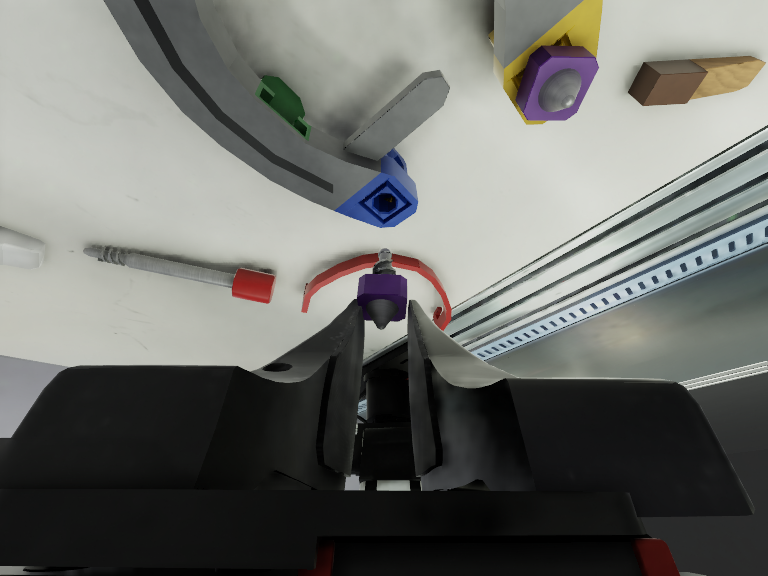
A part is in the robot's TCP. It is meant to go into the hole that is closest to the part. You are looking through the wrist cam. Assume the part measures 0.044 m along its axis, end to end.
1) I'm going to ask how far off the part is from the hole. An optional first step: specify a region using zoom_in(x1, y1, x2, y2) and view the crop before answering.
zoom_in(330, 130, 480, 280)
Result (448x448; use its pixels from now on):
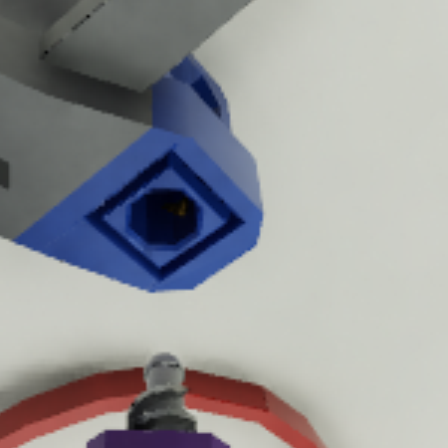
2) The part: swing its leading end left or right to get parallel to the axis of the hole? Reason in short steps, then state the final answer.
Leading end at x=164, y=362
10 mm back along its center line: x=162, y=408
If it were straight, that would be at x=167, y=408
The difference has a component of 4.7 px left
At about 6.24 px/mm, that's 4.7 / 6.24 = 0.8 mm
Its back end leans asin(0.8 / 10) = 5° that way, so its leading end points right
Answer: Left
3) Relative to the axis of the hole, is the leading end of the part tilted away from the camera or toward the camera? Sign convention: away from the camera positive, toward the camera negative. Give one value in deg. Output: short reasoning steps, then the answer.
If it were straight, the part would be seen about 47° from end-on
It's seen about 46° from end-on
Its back end leans 47 - 46 = 1° toward the camera, so its leading end points away from the camera
Answer: 1
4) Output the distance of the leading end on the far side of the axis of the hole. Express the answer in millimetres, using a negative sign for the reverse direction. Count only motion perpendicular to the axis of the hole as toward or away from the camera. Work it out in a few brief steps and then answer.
Leading end at x=164, y=362, hole at x=164, y=220
Gap along the axis ≈ 25.2 mm
Pushed straight in, it lands at x=159, y=261
Its miss has a component of 40.7 px away from the camera
Scale that way ≈ 4.43 px/mm
Offset = 40.7 / 4.43 = 9.2 mm
Answer: 9.2
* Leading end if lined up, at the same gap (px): x=169, y=322
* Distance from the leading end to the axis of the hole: 9.3 mm
